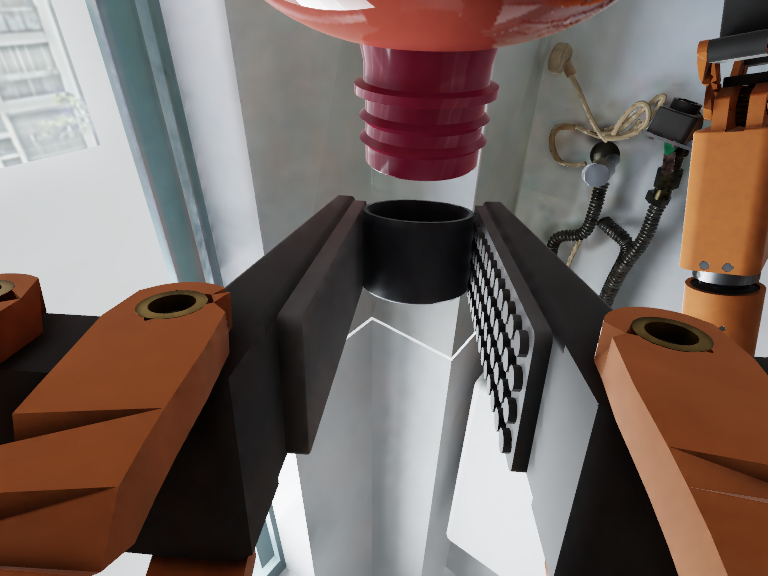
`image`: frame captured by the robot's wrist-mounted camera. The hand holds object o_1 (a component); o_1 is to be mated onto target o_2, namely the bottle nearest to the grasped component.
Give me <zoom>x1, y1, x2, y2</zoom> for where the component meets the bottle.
<zoom>310, 50, 570, 310</zoom>
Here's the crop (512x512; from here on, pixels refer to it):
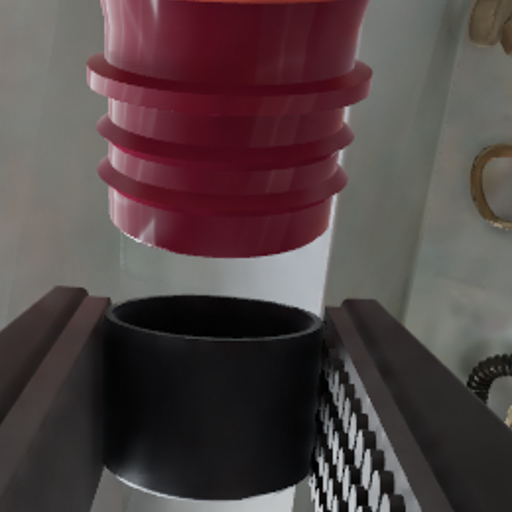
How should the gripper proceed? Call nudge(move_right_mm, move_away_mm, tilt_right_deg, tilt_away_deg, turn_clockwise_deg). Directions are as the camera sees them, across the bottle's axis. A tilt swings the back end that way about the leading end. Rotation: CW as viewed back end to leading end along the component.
nudge(-0.1, -7.0, 0, 13, 0)
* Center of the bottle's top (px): (218, 219)
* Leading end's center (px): (213, 314)
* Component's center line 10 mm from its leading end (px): (207, 397)
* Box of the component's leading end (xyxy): [101, 294, 326, 341]
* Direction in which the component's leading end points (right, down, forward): [0.03, -0.93, -0.37]
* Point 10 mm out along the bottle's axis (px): (212, 311)
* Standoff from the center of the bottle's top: 13.7 mm
